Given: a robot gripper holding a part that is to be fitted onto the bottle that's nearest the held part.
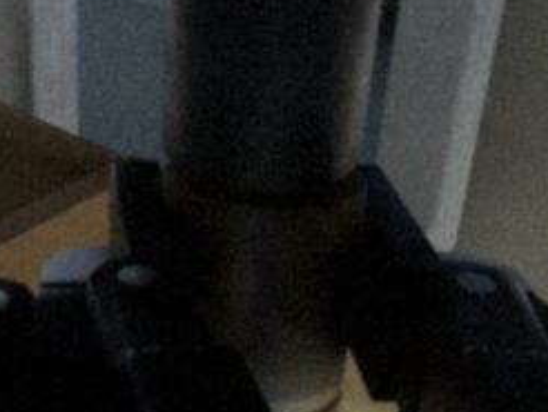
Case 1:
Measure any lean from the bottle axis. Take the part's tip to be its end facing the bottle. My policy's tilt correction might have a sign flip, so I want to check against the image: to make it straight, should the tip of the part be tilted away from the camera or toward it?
The tip should be tilted toward the camera.

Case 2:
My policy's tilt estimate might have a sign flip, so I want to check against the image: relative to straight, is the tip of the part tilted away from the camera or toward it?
The tip is tilted away from the camera.

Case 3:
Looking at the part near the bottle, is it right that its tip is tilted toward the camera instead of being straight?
No

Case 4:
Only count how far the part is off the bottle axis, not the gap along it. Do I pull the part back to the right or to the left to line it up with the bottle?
left
